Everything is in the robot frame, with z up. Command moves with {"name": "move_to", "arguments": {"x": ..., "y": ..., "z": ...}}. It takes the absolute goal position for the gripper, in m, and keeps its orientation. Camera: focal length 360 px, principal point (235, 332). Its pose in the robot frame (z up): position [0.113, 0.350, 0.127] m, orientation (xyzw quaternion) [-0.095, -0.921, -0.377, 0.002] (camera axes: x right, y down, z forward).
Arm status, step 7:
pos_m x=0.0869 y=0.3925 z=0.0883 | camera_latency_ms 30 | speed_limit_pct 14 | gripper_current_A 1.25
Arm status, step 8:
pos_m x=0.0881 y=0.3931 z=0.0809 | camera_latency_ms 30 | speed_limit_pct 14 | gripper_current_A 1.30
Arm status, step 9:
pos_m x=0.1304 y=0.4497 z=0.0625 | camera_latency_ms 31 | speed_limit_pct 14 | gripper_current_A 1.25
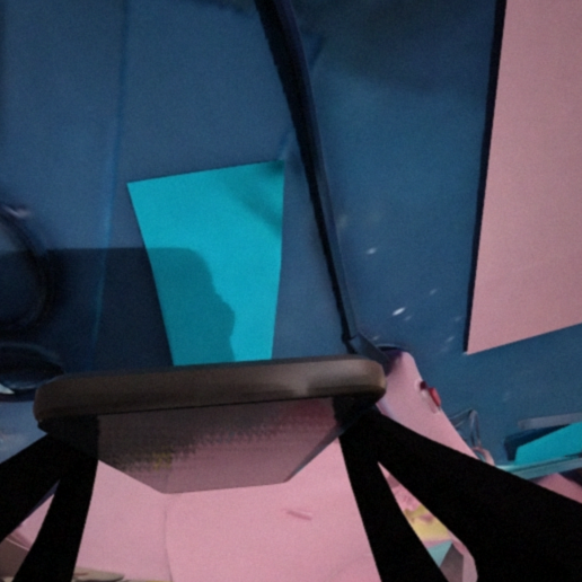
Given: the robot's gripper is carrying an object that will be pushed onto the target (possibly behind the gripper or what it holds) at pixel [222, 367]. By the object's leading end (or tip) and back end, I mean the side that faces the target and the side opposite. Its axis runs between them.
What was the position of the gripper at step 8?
x=0.0881 y=0.3931 z=0.0809
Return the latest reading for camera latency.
31 ms
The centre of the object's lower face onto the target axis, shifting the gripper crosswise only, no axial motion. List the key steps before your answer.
Now at x=0.1304 y=0.4497 z=0.0625
Move by x=-0.0011 y=0.0092 z=0.0000
x: 0.1304 - 0.0011 = 0.1293
y: 0.4497 + 0.0092 = 0.4589
z: 0.0625 + 0.0000 = 0.0625
Answer: {"name": "move_to", "arguments": {"x": 0.1293, "y": 0.4589, "z": 0.0625}}
